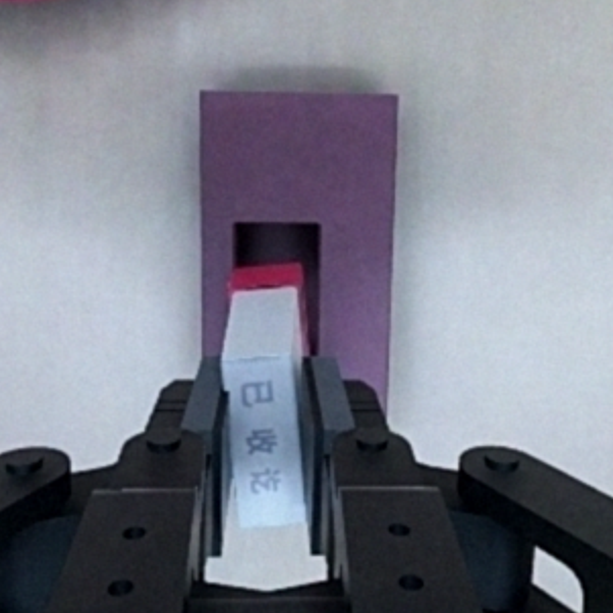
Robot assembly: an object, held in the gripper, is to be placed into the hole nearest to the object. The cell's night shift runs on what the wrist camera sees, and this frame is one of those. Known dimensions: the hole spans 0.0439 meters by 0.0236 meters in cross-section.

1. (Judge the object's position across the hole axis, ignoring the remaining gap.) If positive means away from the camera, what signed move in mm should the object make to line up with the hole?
-7.1 mm
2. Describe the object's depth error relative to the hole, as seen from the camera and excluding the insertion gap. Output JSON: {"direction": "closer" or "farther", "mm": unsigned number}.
{"direction": "farther", "mm": 7.1}
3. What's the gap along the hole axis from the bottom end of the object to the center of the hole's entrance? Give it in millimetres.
Unclear when looking along the axis: probably 0 to 12 mm. A side view would settle it.
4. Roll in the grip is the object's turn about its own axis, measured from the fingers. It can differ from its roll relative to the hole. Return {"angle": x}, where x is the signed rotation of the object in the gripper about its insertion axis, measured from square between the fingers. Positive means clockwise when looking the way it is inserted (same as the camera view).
{"angle": -6.2}
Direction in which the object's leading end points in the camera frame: [-0.04, -0.17, 0.99]
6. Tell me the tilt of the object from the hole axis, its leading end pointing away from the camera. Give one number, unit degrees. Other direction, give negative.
0.2
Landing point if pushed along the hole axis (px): [274, 327]
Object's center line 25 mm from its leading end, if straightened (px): [272, 368]
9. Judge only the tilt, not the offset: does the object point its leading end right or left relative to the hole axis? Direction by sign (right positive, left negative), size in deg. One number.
0.6
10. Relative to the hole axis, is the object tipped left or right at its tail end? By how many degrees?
Left, 0.6°
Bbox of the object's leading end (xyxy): [233, 262, 313, 407]
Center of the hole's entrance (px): [276, 301]
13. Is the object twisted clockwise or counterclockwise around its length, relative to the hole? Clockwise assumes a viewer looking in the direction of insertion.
Counterclockwise
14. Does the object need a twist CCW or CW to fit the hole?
It needs a 5.6° twist CW.
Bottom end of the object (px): [274, 335]
